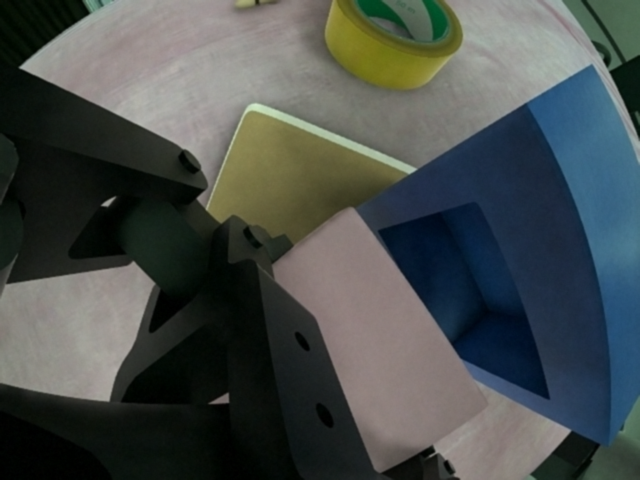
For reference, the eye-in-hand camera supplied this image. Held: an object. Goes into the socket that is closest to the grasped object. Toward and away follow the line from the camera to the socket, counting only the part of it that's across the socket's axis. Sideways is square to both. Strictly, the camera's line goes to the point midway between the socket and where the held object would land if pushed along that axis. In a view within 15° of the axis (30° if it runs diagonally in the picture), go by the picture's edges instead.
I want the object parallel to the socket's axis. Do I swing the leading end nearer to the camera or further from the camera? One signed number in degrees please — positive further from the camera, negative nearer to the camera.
14

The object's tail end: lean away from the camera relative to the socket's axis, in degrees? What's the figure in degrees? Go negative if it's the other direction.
14

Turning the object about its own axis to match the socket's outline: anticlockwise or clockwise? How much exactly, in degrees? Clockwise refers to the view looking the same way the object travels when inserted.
anticlockwise, 1°

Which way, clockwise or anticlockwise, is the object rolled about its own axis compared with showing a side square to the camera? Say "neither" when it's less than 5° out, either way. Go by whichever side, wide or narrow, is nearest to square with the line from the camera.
clockwise

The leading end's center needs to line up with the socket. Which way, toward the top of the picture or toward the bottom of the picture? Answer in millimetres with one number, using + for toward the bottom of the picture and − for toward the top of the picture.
16.2

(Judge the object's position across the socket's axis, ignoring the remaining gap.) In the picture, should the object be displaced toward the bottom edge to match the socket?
Yes
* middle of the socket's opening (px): (457, 305)
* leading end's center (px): (403, 291)
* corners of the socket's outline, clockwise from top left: (376, 229), (476, 200), (550, 401), (445, 350)
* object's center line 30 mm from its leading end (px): (332, 342)
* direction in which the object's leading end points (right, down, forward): [0.79, -0.61, -0.06]
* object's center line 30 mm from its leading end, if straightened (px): (330, 343)
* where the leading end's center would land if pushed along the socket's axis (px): (435, 266)
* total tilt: 14°
